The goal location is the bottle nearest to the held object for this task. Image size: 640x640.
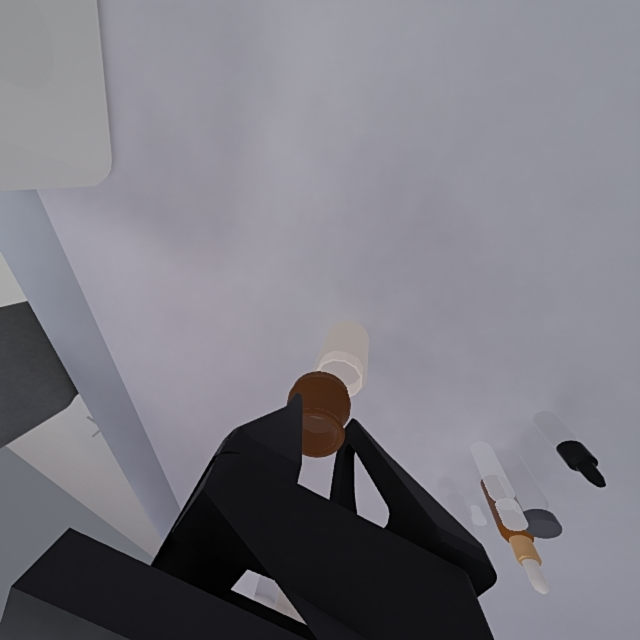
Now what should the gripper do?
Tilt the held object's rear end 5.8 degrees left and 5.1 degrees away from the camera, pivoting on its leading end. Move the held object 9.3 mm right and 3.7 mm towards the camera. Then push it straight on.
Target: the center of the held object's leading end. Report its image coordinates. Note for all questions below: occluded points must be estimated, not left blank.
(320, 396)
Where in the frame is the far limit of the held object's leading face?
(314, 418)
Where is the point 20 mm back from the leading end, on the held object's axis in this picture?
(316, 417)
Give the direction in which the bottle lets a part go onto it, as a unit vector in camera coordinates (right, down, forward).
[0.21, -0.39, 0.90]
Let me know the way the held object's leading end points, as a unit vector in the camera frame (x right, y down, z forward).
[0.10, -0.33, 0.94]
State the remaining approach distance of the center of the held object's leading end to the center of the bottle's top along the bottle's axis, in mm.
18.1 mm
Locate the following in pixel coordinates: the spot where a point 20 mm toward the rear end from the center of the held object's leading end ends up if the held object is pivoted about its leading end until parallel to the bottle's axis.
(313, 418)
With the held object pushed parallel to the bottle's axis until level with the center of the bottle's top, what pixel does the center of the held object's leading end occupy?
(325, 379)
